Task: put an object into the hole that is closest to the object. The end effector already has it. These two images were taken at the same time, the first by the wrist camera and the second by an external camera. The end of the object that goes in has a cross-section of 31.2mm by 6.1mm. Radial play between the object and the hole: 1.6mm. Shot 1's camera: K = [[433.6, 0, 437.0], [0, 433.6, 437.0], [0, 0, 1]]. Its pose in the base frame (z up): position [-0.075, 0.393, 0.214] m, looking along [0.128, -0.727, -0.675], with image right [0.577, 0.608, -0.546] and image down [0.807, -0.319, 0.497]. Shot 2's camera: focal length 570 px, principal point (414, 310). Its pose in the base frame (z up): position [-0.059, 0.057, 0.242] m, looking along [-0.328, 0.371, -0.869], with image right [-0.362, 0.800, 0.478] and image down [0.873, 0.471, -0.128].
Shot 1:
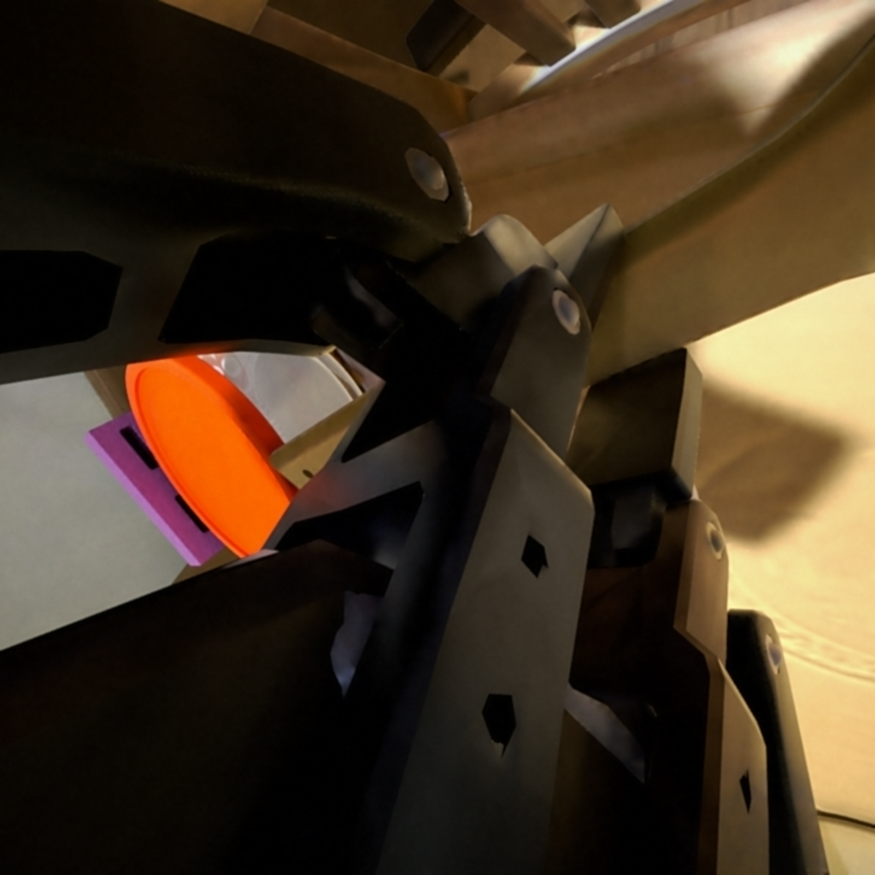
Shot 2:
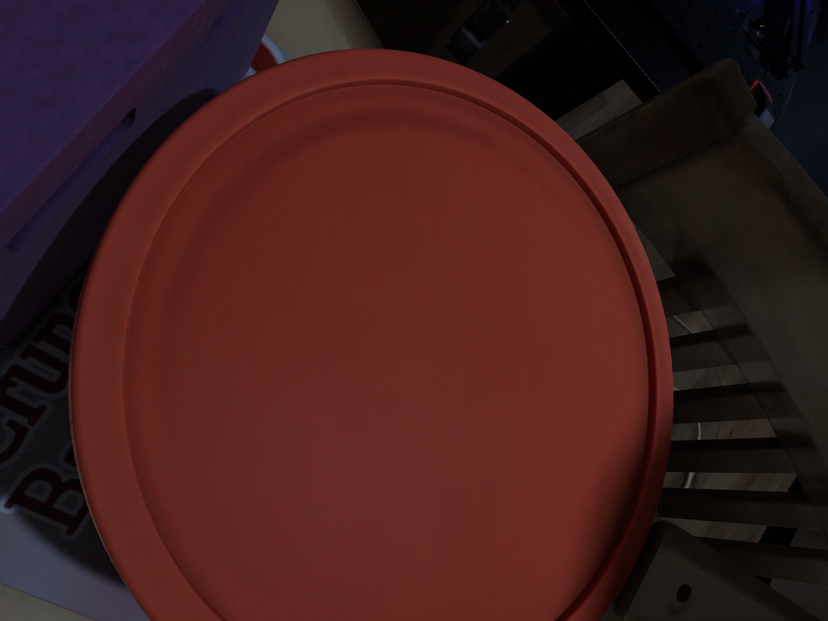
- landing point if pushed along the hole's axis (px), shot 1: (194, 512)
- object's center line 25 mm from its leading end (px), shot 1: (318, 466)
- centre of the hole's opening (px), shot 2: (75, 178)
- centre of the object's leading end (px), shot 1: (295, 478)
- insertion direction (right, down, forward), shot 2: [-0.75, -0.57, -0.33]
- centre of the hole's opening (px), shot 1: (194, 512)

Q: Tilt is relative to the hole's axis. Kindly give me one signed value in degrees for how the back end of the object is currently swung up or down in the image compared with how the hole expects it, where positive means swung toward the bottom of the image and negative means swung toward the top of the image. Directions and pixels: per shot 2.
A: -4°
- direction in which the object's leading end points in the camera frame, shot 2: [-0.78, -0.52, -0.34]
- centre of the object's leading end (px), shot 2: (639, 567)
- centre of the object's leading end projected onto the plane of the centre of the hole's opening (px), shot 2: (74, 180)
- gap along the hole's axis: 167.8 mm

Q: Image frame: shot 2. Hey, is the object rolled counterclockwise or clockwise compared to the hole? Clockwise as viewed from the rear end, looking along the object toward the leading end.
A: counterclockwise

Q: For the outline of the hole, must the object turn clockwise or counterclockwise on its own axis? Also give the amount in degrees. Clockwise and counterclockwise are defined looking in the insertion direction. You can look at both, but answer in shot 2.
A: 12° clockwise
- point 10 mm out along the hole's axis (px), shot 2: (125, 213)
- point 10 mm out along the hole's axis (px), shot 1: (198, 511)
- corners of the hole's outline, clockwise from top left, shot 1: (173, 497), (185, 489), (214, 526), (203, 534)
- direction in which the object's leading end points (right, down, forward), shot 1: [-0.63, 0.27, 0.73]
